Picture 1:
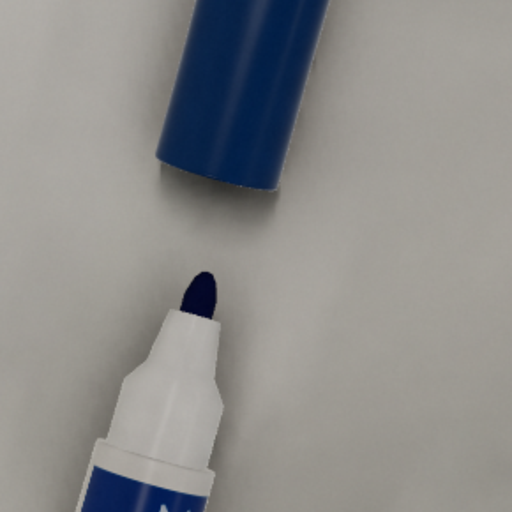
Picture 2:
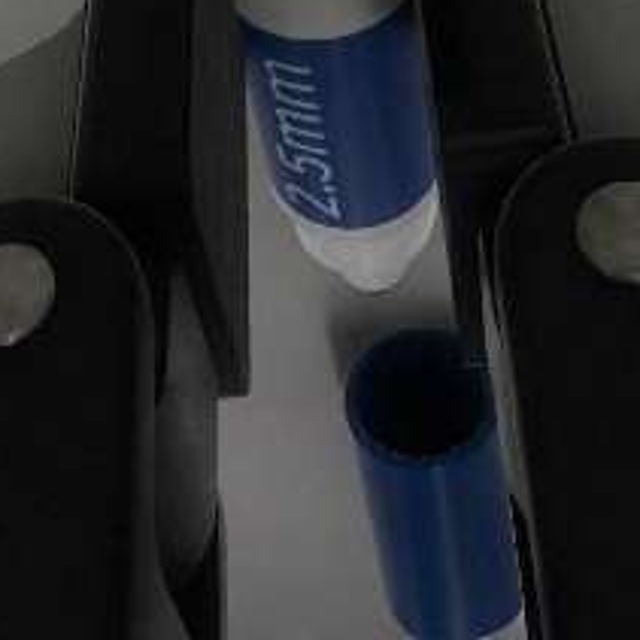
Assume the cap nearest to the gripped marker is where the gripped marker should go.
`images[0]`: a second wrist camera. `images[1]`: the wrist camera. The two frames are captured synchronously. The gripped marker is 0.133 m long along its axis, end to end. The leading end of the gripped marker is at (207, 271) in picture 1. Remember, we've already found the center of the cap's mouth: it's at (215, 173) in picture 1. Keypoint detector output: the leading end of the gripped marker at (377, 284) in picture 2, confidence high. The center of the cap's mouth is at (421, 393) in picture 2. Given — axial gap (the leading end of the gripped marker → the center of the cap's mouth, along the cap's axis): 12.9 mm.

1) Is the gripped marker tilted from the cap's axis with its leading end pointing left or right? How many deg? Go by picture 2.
Left, 1 deg

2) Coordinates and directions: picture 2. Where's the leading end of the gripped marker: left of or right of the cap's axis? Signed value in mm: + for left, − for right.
2.4

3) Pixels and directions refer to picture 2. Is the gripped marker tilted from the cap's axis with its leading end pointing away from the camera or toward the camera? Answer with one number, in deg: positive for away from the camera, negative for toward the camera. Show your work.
Leading end at (377, 284)
30 mm back along its center line: (350, 126)
If it were straight, that would be at (334, 61)
The difference has a component of 59.1 px toward the camera
At about 8.08 px/mm, that's 59.1 / 8.08 = 7.3 mm
Its tail end leans asin(7.3 / 30) = 14° that way, so its leading end points away from the camera
Answer: 14

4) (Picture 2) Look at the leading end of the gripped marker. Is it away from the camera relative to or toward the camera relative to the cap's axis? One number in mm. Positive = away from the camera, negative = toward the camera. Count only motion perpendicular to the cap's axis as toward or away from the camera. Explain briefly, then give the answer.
Picture 2: leading end at (377, 284), cap at (421, 393)
Picture 1: leading end at (207, 271), cap at (215, 173)
Let g be the gap along the axis, d the offset away from picture 2's camera, and s the offset to the right in picture 2
s ≈ -2.4 mm
In picture 2 it looks 10.4 mm out along the axis: 0.58 g + 0.82 d + 0.01 s = 10.4
In picture 1 it looks 12.5 mm out along the axis: 1.0 g - 0.1 d = 12.5
Solving: g = 12.9 mm, d = 3.6 mm
Answer: 3.6

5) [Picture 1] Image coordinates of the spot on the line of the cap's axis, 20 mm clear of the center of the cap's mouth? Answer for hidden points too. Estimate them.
(174, 324)

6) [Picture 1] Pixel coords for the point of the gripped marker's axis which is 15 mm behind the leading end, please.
(175, 384)

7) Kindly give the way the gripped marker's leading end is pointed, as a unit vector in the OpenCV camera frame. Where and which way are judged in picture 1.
[0.27, -0.94, 0.20]

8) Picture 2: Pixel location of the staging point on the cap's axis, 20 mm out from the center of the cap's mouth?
(398, 261)

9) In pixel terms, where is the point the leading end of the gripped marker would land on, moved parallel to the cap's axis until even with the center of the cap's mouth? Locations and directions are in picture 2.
(393, 366)

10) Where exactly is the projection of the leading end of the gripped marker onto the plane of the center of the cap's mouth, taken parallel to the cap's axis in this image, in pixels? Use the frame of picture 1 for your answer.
(233, 175)
